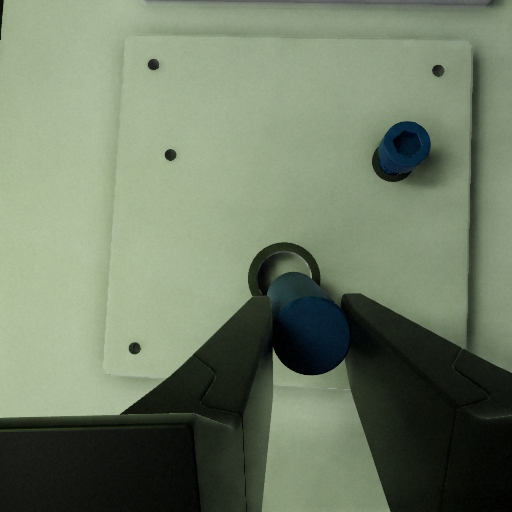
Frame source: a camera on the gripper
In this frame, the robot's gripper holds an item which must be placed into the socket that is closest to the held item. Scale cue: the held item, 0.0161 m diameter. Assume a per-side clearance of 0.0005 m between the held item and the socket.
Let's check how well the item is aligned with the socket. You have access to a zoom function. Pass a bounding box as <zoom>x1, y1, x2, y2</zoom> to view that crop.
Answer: <zoom>180, 210, 360, 390</zoom>
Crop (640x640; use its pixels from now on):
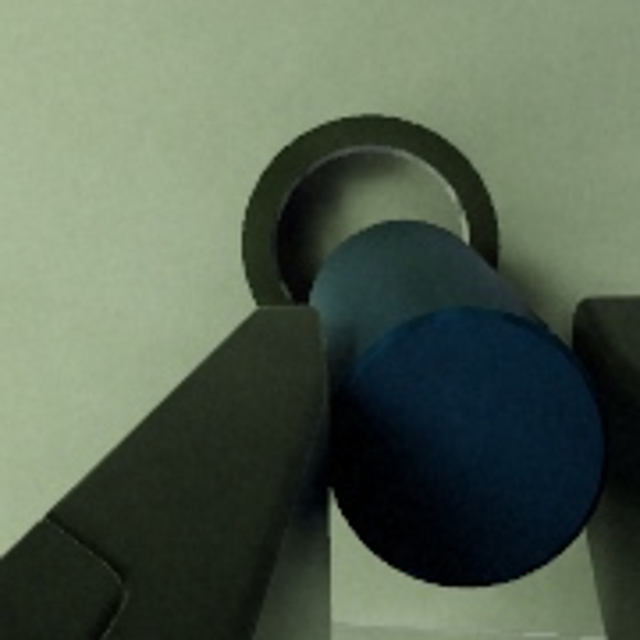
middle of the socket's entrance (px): [369, 243]
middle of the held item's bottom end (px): [403, 313]
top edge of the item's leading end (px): [403, 218]
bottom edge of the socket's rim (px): [370, 343]
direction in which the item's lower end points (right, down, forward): [0.00, -0.07, 1.00]

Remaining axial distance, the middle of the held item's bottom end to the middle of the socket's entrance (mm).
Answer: Hard to tell from nearly end-on: about 0 to 15 mm. A side view would settle it.
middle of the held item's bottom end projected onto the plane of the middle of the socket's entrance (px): [402, 313]

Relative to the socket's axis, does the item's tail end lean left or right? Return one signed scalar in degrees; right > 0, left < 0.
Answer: 3

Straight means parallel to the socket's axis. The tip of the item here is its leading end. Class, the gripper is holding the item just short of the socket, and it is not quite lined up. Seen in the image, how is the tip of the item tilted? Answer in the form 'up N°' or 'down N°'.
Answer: up 8°

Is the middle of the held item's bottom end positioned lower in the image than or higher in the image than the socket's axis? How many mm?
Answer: lower, 6 mm

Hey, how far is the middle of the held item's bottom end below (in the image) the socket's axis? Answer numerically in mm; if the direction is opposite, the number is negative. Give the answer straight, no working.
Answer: 6
